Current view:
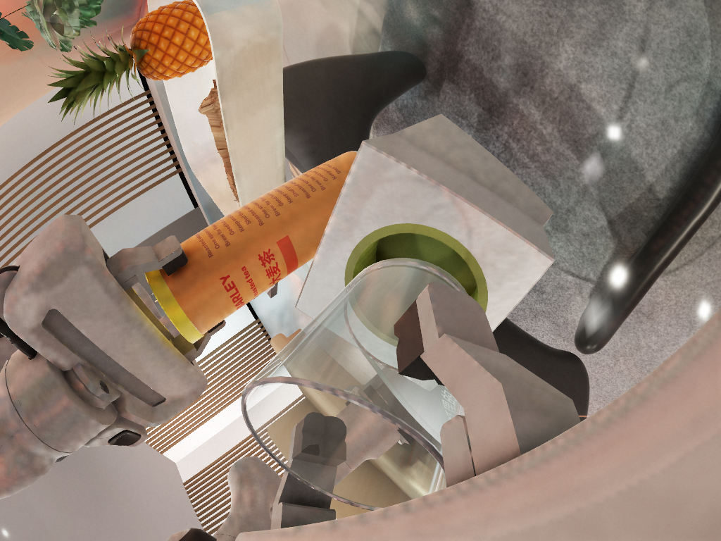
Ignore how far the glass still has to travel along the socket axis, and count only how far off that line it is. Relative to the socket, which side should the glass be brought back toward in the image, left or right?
Left
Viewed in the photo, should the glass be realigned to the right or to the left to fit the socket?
Left
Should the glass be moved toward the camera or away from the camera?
away from the camera
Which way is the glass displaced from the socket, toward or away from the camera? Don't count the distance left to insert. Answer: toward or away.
toward
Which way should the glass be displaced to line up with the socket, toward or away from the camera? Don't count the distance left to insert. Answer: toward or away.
away
